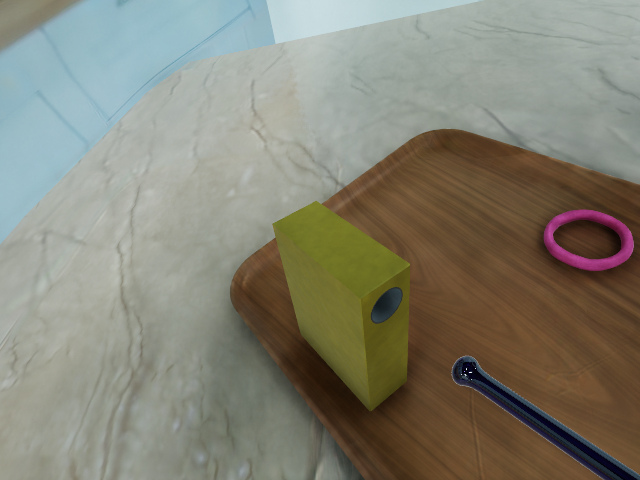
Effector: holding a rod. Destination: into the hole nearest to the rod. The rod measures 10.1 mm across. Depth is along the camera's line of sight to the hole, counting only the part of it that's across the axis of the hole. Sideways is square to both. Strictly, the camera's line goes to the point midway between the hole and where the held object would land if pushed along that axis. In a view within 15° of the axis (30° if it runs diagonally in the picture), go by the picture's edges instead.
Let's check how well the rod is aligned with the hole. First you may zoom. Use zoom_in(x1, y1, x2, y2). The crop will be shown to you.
zoom_in(330, 250, 560, 480)
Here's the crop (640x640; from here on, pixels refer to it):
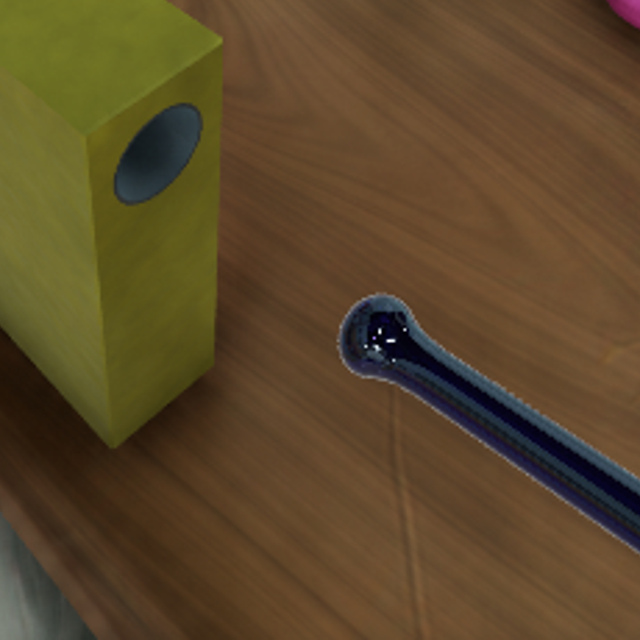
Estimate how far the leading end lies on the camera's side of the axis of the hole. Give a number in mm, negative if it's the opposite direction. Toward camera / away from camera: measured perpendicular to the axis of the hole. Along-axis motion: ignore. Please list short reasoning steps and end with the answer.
Leading end at [348, 316], hole at [158, 154]
Gap along the axis ≈ 28.3 mm
Pushed straight in, it lands at [178, 178]
Its miss has a component of 30.2 px away from the camera
Scale that way ≈ 3.55 px/mm
Offset = 30.2 / 3.55 = 8.5 mm
Answer: -8.5
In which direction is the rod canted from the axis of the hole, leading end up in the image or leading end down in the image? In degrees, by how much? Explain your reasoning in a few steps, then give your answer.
Leading end at [348, 316]
20 mm back along its center line: [510, 427]
If it were straight, that would be at [501, 441]
The difference has a component of 17.1 px up in the image
At about 9.32 px/mm, that's 17.1 / 9.32 = 1.8 mm
Its tail end leans asin(1.8 / 20) = 5° that way, so its leading end points down in the image
Answer: 5 degrees down
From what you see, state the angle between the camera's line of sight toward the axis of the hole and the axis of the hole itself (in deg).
62
